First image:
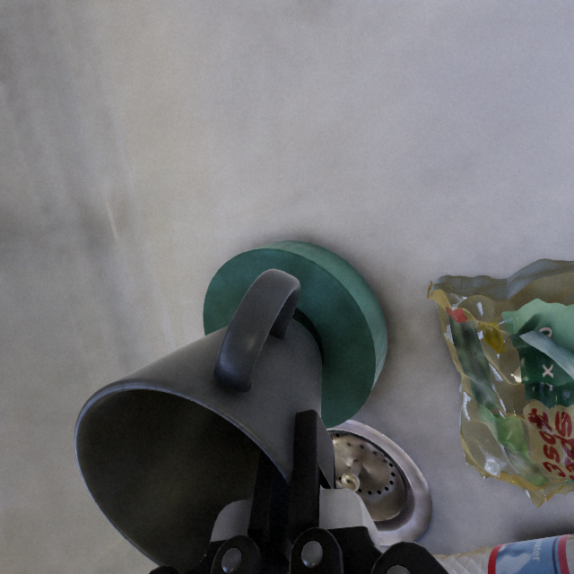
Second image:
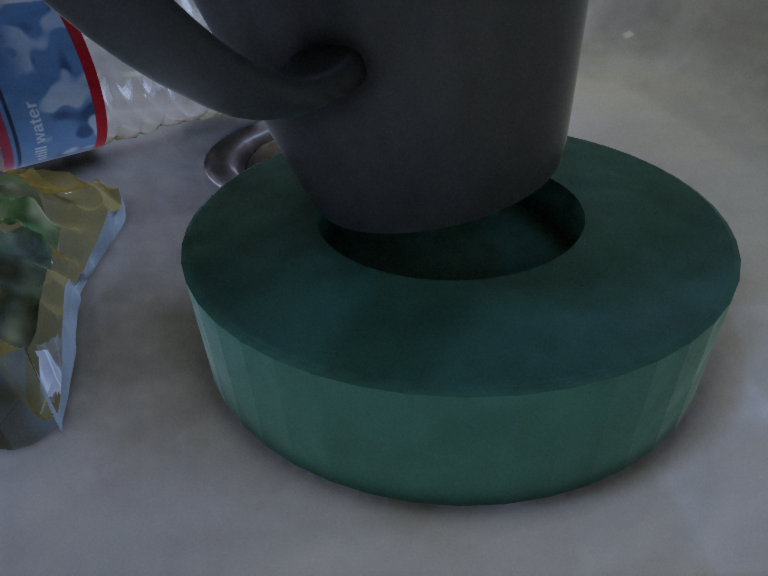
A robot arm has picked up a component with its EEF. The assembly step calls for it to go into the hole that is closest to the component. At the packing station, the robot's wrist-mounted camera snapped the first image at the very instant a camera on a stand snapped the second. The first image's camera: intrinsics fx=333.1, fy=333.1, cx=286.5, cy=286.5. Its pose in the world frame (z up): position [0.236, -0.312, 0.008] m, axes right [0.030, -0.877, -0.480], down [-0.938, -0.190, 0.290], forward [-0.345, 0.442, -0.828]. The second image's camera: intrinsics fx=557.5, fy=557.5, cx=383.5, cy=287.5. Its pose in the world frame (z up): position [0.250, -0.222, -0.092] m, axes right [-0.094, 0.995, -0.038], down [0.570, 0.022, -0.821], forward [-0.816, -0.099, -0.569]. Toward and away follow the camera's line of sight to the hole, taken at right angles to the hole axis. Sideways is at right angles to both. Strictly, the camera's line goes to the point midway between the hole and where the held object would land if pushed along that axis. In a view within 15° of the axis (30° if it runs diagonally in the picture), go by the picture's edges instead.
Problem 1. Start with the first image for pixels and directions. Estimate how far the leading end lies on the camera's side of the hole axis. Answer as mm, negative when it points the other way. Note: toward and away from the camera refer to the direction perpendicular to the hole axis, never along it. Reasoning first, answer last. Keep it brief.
The first image: leading end at [275, 354], hole at [277, 345]
The second image: leading end at [434, 174], hole at [447, 206]
Let g be the gap along the axis, d the offset away from the first image's camera, and s the offset downward in the first image
s ≈ 3.6 mm
In the first image it looks 4.5 mm out along the axis: 0.66 g + 0.75 d - 0.01 s = 4.5
In the second image it looks 7.5 mm out along the axis: 0.89 g + 0.35 d + 0.28 s = 7.5
Solving: g = 7.5 mm, d = -0.6 mm
Answer: 0.6
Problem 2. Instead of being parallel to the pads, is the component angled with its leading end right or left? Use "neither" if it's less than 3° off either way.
right
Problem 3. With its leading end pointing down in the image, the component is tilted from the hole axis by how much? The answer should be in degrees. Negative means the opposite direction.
-8
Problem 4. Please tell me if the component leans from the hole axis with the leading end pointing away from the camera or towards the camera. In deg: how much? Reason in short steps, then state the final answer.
Leading end at [275, 354]
50 mm back along its center line: [240, 407]
If it were straight, that would be at [223, 401]
The difference has a component of 8.5 px towards the camera
At about 1.33 px/mm, that's 8.5 / 1.33 = 6.4 mm
Its rear end leans asin(6.4 / 50) = 7° that way, so its leading end points away from the camera
Answer: away, 7°
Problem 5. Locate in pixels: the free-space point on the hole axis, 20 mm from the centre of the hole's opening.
[260, 360]
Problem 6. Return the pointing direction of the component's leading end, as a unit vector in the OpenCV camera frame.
[0.30, -0.31, 0.90]
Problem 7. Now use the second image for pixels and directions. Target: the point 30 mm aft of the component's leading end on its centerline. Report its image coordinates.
[408, 40]
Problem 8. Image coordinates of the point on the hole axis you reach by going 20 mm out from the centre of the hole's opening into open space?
[449, 124]
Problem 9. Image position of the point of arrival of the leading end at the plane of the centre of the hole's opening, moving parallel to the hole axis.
[434, 203]
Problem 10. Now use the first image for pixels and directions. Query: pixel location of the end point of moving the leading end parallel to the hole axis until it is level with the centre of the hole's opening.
[281, 349]
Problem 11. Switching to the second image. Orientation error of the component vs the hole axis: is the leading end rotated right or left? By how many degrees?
right, 11°
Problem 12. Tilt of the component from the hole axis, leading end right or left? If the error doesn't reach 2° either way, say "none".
right
